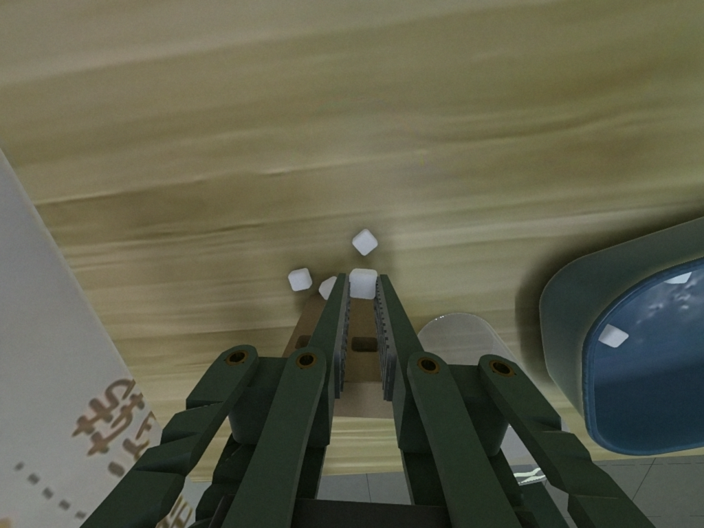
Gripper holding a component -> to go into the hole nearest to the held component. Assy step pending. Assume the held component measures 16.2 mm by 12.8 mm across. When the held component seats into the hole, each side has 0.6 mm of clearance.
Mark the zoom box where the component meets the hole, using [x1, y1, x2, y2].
[290, 240, 430, 380]
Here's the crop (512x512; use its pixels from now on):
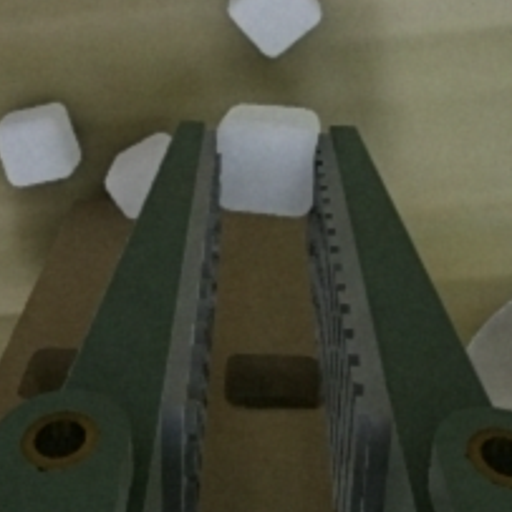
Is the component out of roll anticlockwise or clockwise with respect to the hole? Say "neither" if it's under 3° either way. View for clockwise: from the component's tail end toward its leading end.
Clockwise
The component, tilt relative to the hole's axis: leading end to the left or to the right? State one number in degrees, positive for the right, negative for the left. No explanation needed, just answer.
-0.2
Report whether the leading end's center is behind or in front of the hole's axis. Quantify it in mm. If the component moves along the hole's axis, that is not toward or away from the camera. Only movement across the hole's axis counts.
Behind, 7 mm
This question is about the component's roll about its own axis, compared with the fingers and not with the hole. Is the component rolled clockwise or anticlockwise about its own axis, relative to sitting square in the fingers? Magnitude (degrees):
Clockwise, 9.5°
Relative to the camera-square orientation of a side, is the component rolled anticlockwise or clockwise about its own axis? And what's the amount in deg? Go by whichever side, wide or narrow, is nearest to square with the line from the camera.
Clockwise, 7.9°
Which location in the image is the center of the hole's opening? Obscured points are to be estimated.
(273, 380)
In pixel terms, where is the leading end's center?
(266, 202)
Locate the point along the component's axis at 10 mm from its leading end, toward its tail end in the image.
(268, 148)
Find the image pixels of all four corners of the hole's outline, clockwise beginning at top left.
(226, 353), (320, 356), (326, 410), (222, 407)
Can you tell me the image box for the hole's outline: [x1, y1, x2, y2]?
[222, 353, 326, 410]
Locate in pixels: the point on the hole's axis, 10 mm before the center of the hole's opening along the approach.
(275, 333)
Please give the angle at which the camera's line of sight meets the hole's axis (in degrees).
50.0°
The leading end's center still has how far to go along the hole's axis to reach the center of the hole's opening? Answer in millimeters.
32 mm
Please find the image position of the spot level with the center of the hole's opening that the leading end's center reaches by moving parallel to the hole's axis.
(262, 354)
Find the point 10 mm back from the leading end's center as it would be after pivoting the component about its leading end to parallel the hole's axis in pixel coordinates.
(268, 150)
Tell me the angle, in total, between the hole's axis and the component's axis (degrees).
3.8°
